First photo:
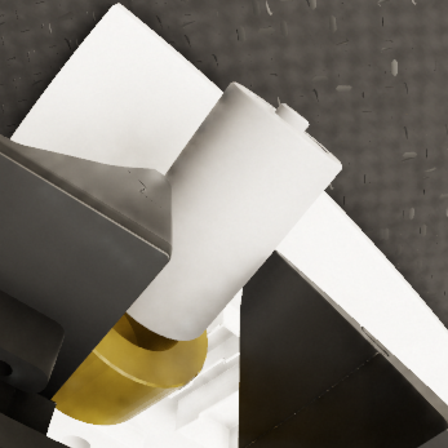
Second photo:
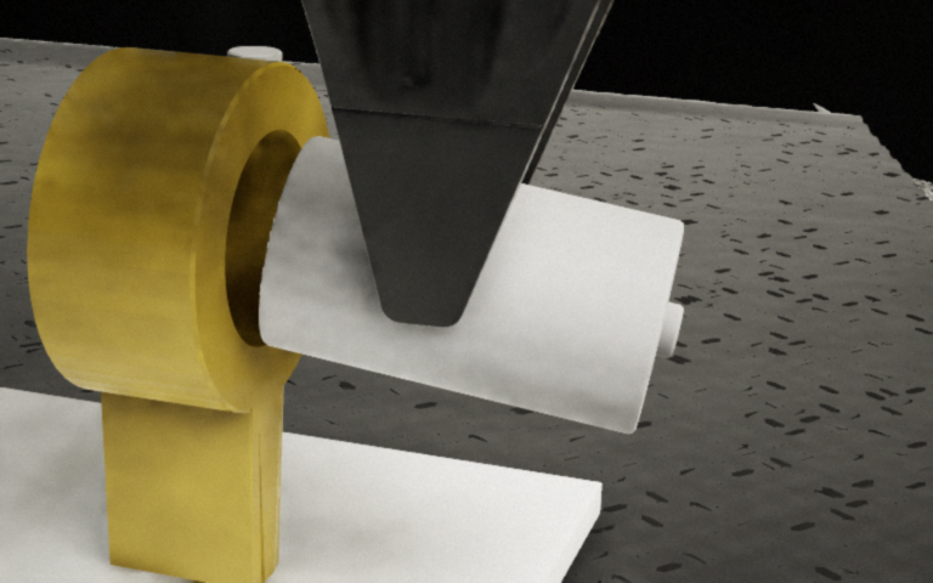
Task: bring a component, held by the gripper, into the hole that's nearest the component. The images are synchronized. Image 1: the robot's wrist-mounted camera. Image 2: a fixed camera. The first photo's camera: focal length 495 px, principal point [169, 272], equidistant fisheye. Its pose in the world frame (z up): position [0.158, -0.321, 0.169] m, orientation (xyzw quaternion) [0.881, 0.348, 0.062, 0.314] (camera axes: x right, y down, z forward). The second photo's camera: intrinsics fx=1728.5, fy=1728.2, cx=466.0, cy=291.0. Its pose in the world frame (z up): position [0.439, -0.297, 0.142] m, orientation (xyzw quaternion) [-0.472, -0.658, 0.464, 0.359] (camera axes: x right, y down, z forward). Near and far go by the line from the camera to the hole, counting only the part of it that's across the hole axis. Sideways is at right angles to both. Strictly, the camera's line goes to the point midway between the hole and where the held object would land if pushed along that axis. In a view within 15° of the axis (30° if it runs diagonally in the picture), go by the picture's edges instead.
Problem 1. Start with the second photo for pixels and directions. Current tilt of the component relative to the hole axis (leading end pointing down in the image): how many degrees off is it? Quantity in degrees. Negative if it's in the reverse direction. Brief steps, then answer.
Leading end at [287, 239]
50 mm back along its center line: [604, 315]
If it were straight, that would be at [605, 279]
The difference has a component of 37.0 px down in the image
At about 6.73 px/mm, that's 37.0 / 6.73 = 5.5 mm
Its back end leans asin(5.5 / 50) = 6° that way, so its leading end points up in the image
Answer: -6
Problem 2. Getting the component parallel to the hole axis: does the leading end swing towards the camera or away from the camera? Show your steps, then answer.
If it were straight, the component would be seen about 68° from end-on
It's seen about 79° from end-on
Its back end leans 79 - 68 = 11° away from the camera, so its leading end points towards the camera
Answer: away
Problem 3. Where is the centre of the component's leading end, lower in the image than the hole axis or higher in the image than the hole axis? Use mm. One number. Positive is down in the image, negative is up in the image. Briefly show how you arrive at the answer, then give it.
Leading end at [287, 239], hole at [270, 239]
Gap along the axis ≈ 4.0 mm
Pushed straight in, it lands at [263, 236]
Its miss has a component of 1.6 px up in the image
Scale that way ≈ 6.44 px/mm
Offset = 1.6 / 6.44 = 0.2 mm
Answer: -0.2
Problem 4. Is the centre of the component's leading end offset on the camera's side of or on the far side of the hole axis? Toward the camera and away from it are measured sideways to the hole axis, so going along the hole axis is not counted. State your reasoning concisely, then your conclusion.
The second photo: leading end at [287, 239], hole at [270, 239]
The first photo: leading end at [153, 297], hole at [137, 296]
Let g be the gap along the axis, d the offset away from the second photo's camera, and s the offset downward in the second photo
s ≈ -0.2 mm
In the second photo it looks 2.6 mm out along the axis: 0.92 g + 0.38 d = 2.6
In the first photo it looks 2.9 mm across the axis (down is positive): -1.0 d - 0.07 s = 2.9
Solving: g = 4.0 mm, d = -2.9 mm
Answer: camera's side
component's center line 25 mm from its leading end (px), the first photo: [207, 227]
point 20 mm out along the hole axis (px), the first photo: [186, 255]
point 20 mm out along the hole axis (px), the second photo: [391, 254]
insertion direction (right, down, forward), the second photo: [-0.95, -0.12, 0.27]
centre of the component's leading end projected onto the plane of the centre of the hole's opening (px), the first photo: [144, 304]
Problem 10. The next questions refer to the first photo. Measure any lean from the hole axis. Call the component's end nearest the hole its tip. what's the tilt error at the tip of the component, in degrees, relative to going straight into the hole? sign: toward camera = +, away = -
+5°
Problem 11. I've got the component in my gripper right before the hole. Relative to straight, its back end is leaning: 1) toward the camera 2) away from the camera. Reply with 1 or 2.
2
